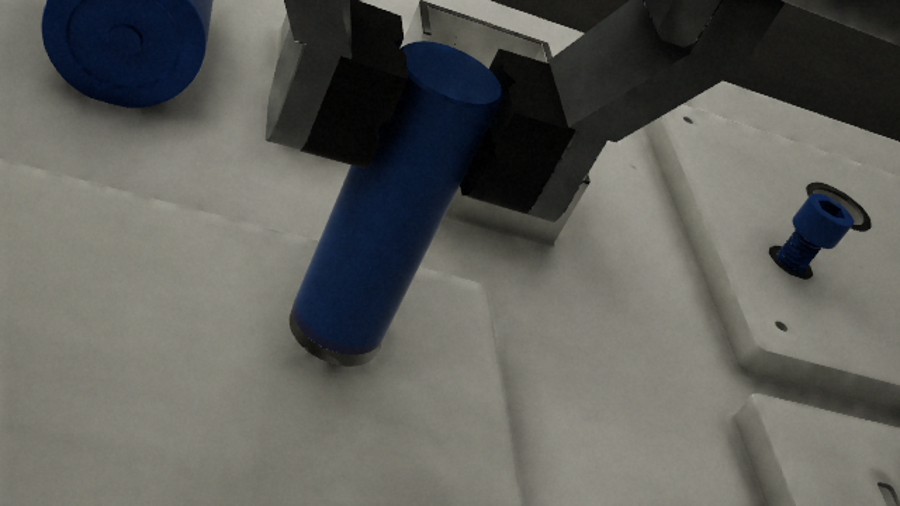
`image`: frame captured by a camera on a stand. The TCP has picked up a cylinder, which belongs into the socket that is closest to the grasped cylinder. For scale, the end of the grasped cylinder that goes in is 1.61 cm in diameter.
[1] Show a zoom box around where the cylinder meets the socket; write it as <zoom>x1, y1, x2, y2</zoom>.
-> <zoom>100, 0, 580, 480</zoom>
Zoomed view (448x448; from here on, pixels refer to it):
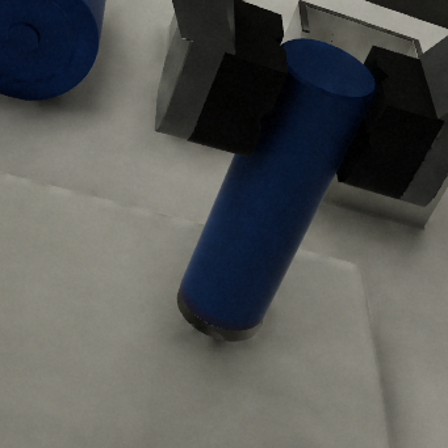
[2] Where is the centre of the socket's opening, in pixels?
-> (220, 307)
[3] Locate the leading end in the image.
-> (222, 299)
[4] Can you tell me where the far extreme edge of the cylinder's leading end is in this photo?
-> (234, 273)
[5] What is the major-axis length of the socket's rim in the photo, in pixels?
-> 89
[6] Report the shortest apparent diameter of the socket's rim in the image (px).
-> 59
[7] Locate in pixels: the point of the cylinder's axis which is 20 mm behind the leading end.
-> (261, 216)
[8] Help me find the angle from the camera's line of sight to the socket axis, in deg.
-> 49
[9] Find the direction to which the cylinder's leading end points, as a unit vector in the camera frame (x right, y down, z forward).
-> [-0.38, 0.73, 0.57]
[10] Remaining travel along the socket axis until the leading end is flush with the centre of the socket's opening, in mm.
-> 8.2 mm
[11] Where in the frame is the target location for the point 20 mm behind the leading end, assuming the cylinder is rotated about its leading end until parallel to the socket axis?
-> (261, 216)
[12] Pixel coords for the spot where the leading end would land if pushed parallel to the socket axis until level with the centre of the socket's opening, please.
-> (208, 330)
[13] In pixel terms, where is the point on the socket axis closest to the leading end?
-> (235, 276)
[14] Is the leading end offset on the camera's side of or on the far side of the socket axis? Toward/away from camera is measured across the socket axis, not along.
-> camera's side
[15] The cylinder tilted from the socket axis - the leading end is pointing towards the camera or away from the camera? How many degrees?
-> 0°
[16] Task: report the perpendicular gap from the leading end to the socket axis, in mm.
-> 7.3
